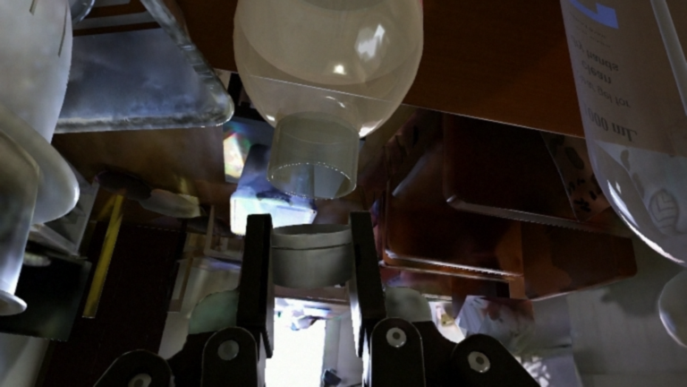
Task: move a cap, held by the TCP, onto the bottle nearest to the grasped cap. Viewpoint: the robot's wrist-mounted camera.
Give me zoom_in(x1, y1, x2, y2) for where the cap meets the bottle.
zoom_in(240, 100, 430, 290)
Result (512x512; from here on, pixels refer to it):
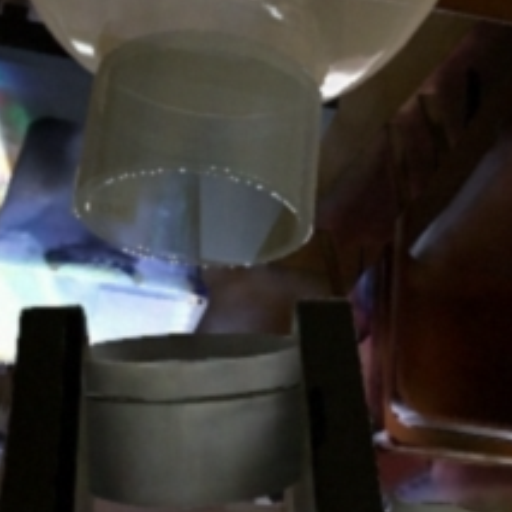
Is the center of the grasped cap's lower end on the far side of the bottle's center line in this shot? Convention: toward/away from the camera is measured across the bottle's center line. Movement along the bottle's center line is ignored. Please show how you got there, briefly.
Leading end at [189, 345], bottle at [193, 221]
Gap along the axis ≈ 10.4 mm
Pushed straight on, it lands at [198, 261]
Its miss has a component of 39.2 px away from the camera
Scale that way ≈ 3.57 px/mm
Offset = 39.2 / 3.57 = 11.0 mm
Final answer: yes
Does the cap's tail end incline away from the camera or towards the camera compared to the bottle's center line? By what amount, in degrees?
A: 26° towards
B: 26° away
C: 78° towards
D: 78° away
B
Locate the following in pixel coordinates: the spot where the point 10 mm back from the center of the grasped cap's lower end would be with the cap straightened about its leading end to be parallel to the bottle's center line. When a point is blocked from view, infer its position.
[179, 432]
